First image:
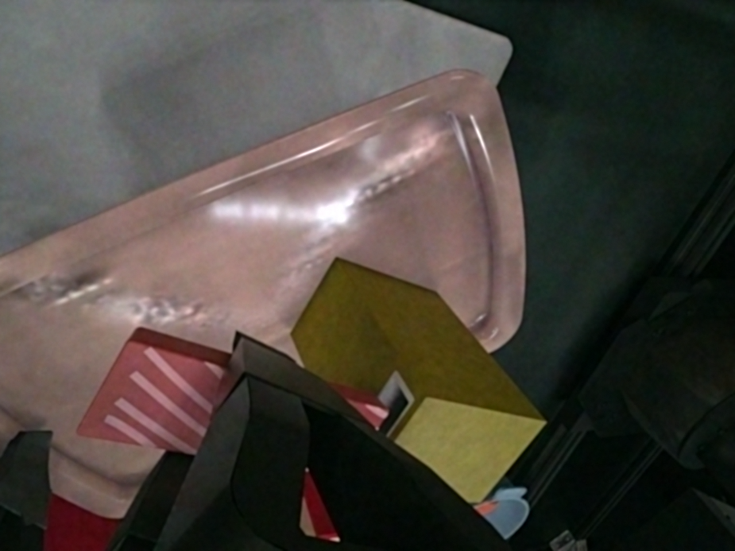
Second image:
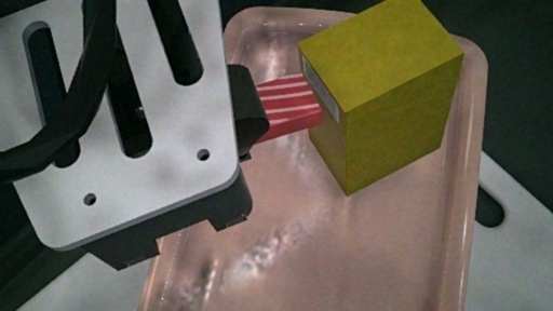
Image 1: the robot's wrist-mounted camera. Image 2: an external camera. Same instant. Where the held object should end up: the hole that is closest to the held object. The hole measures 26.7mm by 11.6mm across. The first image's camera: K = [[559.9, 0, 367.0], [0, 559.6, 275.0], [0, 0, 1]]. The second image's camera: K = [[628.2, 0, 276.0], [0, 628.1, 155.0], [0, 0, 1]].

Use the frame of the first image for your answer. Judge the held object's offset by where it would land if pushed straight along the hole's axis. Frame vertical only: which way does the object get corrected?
Toward the top

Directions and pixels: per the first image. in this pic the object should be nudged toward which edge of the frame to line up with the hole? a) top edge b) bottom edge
a

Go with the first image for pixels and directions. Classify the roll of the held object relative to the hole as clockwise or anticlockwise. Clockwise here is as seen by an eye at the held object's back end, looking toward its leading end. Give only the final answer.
Anticlockwise

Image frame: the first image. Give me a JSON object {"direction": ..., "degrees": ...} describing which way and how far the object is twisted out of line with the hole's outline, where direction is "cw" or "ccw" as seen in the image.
{"direction": "ccw", "degrees": 9}

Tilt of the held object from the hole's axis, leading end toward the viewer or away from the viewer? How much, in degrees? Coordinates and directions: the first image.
Away, 8 degrees

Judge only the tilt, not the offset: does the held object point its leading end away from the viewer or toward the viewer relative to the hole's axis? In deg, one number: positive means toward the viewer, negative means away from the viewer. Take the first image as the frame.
-8

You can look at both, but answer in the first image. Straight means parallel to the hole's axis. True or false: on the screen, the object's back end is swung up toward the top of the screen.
True

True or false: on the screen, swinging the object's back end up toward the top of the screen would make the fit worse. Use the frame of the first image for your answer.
True

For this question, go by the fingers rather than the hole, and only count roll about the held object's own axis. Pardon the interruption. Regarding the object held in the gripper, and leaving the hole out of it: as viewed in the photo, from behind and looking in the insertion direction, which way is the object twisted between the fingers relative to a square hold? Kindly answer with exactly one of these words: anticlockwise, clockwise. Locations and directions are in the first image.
anticlockwise

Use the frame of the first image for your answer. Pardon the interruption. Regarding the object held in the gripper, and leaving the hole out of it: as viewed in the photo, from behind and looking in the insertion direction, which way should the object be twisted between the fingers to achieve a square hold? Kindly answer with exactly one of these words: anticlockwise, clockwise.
clockwise
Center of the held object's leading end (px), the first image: (362, 434)
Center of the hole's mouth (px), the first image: (379, 421)
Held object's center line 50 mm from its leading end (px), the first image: (219, 403)
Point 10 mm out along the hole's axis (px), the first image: (353, 417)
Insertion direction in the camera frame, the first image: [0.79, 0.27, 0.56]
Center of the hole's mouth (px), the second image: (320, 89)
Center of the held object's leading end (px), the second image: (312, 97)
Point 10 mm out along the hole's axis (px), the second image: (299, 99)
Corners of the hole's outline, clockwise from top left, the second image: (304, 59), (335, 104), (336, 119), (306, 74)
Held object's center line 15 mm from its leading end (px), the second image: (278, 108)
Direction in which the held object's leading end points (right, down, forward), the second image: [0.94, -0.32, 0.13]
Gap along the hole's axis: 5.6 mm
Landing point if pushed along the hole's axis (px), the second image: (324, 91)
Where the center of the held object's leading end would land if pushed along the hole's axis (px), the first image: (376, 436)

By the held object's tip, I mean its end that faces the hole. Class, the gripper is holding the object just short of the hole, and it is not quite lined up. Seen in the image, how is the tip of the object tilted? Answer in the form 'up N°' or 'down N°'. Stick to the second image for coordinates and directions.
down 8°

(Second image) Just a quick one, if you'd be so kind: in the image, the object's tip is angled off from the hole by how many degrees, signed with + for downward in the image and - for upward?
+8°
